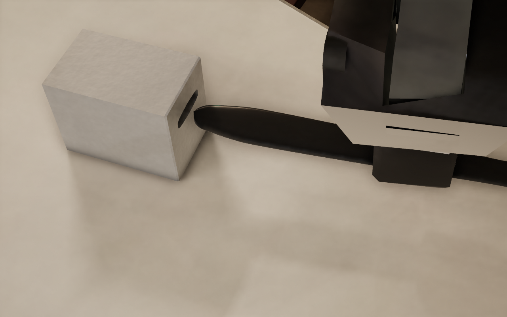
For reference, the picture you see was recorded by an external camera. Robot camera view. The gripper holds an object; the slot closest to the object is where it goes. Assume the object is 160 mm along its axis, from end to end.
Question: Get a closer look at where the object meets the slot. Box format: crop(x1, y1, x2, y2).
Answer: crop(150, 20, 340, 210)
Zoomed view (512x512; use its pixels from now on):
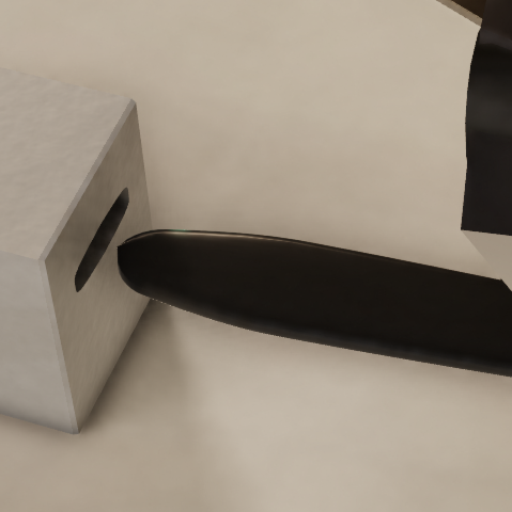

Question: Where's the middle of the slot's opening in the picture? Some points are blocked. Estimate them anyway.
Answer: (102,239)

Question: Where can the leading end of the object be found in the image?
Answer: (118,255)

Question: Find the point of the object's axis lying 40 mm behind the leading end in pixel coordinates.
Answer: (480,321)

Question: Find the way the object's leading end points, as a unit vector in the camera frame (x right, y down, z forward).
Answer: [-0.97, -0.18, 0.17]

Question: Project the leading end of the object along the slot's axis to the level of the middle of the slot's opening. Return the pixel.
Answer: (103,251)

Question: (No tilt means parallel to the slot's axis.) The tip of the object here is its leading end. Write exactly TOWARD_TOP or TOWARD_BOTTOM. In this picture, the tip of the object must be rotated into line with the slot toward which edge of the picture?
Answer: TOWARD_TOP

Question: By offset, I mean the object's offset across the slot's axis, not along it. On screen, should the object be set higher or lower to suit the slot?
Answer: higher

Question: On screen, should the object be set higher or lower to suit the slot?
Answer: higher

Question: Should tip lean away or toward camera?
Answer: away

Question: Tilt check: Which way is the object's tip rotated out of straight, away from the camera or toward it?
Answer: The tip is rotated 4.0° toward the camera.

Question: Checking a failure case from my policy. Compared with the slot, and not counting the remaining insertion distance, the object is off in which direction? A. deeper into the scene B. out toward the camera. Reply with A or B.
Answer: A
